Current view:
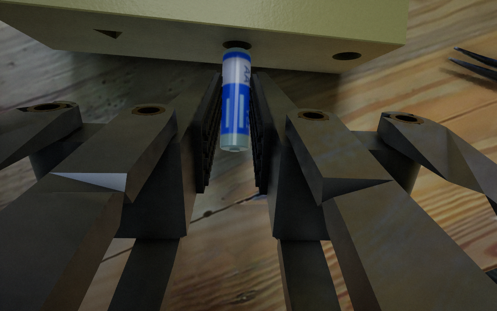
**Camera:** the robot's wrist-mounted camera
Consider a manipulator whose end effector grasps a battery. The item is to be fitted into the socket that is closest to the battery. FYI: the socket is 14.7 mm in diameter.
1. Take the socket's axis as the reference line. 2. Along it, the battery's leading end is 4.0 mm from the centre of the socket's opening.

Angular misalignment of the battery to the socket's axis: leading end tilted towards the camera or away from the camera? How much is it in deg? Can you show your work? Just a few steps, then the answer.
If it were straight, the battery would be seen about 74° from end-on
It's seen about 61° from end-on
Its rear end leans 74 - 61 = 13° towards the camera, so its leading end points away from the camera
Answer: 13° away
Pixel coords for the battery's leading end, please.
(236, 54)
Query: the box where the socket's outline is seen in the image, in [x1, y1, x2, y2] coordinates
[222, 40, 252, 50]
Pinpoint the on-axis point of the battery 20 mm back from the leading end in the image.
(236, 92)
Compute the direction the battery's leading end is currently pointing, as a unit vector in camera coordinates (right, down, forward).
[0.02, -0.99, 0.15]
